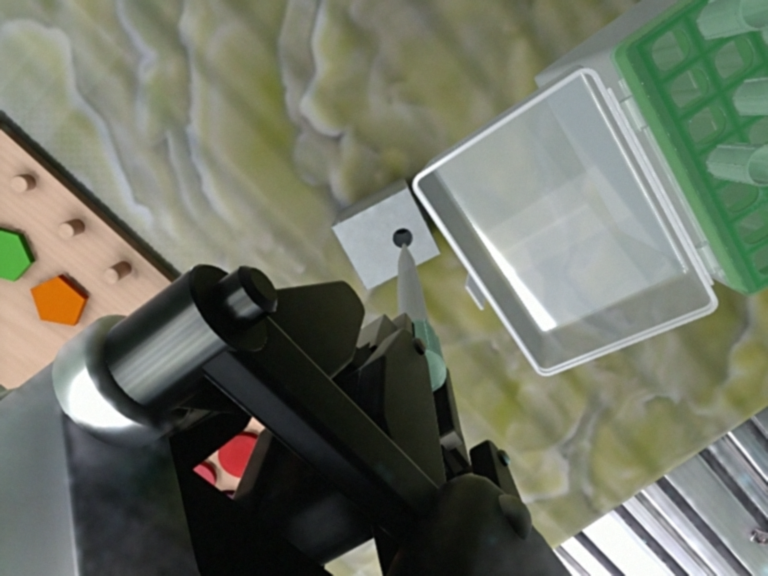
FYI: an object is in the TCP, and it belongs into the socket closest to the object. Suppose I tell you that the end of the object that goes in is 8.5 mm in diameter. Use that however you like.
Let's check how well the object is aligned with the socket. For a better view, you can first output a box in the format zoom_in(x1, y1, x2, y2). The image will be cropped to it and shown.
zoom_in(360, 190, 460, 290)
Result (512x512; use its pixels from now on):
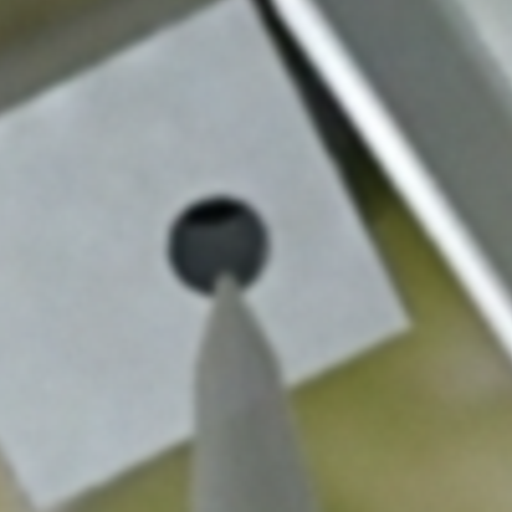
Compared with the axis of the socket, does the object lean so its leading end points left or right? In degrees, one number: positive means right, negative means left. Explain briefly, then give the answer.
Leading end at (226, 282)
50 mm back along its center line: (242, 413)
If it were straight, that would be at (248, 407)
The difference has a component of 6.2 px left
At about 10.93 px/mm, that's 6.2 / 10.93 = 0.6 mm
Its rear end leans asin(0.6 / 50) = 1° that way, so its leading end points right
Answer: 1
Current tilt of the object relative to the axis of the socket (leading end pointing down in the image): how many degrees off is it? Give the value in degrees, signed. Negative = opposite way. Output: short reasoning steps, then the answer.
Leading end at (226, 282)
50 mm back along its center line: (242, 413)
If it were straight, that would be at (248, 407)
The difference has a component of 5.7 px down in the image
At about 10.52 px/mm, that's 5.7 / 10.52 = 0.5 mm
Its rear end leans asin(0.5 / 50) = 1° that way, so its leading end points up in the image
Answer: -1
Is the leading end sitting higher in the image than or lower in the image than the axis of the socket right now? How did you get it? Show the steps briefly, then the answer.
Leading end at (226, 282), socket at (218, 247)
Gap along the axis ≈ 6.0 mm
Pushed straight in, it lands at (224, 270)
Its miss has a component of 23.4 px down in the image
Scale that way ≈ 8.79 px/mm
Offset = 23.4 / 8.79 = 2.7 mm
Answer: lower
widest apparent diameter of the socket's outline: 105 px
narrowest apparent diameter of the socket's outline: 102 px
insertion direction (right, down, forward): [0.00, -0.31, 0.95]
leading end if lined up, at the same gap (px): (220, 258)
